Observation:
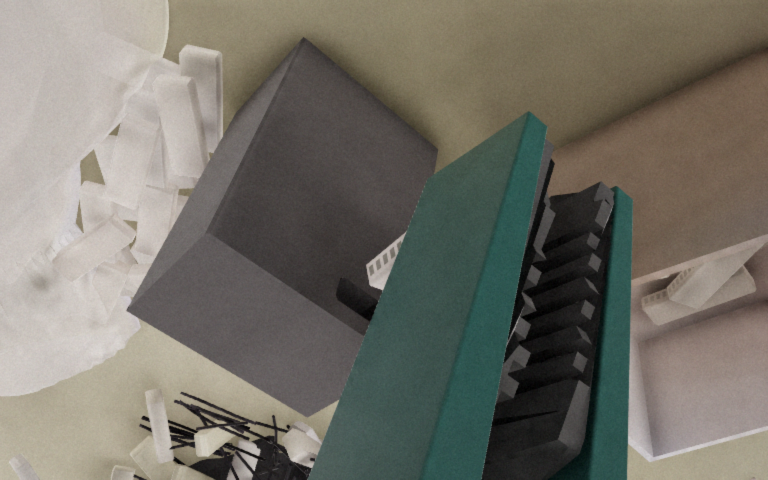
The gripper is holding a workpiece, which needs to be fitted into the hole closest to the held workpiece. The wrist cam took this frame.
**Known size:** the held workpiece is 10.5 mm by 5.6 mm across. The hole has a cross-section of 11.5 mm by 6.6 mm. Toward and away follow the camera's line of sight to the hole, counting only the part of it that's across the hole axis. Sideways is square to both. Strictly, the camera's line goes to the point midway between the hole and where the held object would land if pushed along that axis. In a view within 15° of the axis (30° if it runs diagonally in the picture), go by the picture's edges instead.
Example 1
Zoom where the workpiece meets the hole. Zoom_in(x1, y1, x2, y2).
zoom_in(240, 220, 420, 400)
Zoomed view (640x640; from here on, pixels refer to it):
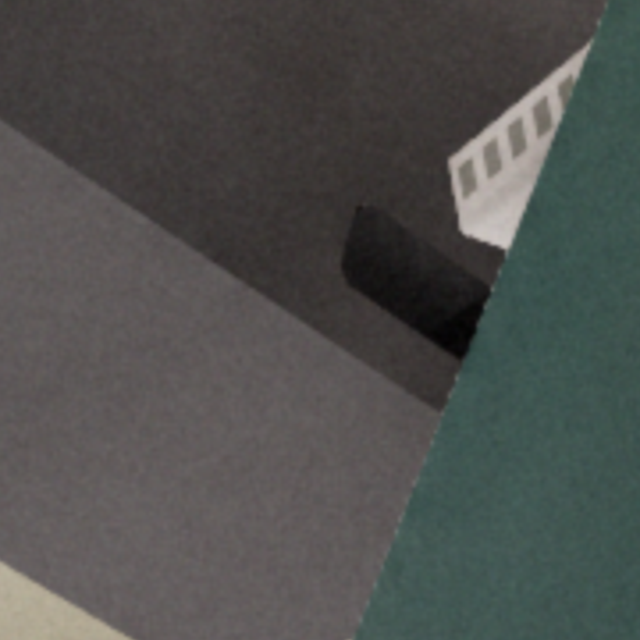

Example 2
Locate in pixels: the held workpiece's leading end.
(516, 224)

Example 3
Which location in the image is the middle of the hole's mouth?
(422, 286)

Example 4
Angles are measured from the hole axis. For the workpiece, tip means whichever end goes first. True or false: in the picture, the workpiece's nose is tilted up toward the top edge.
False

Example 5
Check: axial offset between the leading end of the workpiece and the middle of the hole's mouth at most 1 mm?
no

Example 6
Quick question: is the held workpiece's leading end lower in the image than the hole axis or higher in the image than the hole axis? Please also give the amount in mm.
lower, 0.1 mm

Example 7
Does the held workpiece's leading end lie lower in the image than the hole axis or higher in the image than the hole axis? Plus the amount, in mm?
lower, 0.1 mm

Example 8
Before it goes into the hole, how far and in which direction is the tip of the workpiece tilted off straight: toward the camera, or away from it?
5° toward the camera

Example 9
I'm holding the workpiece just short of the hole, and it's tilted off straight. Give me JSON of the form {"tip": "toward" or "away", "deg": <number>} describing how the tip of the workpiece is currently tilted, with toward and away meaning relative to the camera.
{"tip": "toward", "deg": 5}

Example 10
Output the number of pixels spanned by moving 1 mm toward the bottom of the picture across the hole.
16.7

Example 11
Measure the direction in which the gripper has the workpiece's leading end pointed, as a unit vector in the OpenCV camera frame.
[-0.65, 0.55, 0.52]

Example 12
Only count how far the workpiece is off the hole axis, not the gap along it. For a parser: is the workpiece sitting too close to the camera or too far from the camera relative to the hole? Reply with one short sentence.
It is too close to the camera.

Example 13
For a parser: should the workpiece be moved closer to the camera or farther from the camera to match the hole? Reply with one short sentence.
It should be moved farther from the camera.

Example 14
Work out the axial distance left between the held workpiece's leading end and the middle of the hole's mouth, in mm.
12.6 mm

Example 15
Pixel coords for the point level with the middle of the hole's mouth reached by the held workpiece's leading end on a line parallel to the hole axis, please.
(376, 320)

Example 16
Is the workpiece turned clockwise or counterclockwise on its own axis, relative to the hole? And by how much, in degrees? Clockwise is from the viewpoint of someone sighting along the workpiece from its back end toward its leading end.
counterclockwise, 19 degrees

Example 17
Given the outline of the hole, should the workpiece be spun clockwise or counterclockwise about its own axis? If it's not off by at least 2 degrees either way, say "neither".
clockwise
